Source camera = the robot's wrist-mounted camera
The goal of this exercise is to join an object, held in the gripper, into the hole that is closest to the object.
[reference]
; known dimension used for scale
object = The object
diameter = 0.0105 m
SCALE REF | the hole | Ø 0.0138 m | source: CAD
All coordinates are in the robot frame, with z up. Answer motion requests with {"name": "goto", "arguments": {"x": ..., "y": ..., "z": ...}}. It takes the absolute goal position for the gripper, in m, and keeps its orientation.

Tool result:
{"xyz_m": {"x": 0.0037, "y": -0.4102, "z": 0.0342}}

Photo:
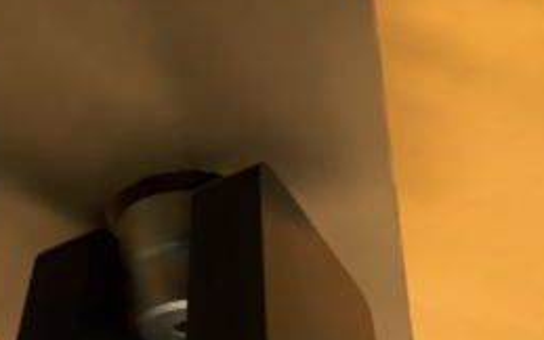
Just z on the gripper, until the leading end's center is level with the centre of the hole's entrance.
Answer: {"name": "goto", "arguments": {"x": 0.0037, "y": -0.4102, "z": 0.0303}}
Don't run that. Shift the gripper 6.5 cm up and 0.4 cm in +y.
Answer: {"name": "goto", "arguments": {"x": 0.0037, "y": -0.4062, "z": 0.0992}}
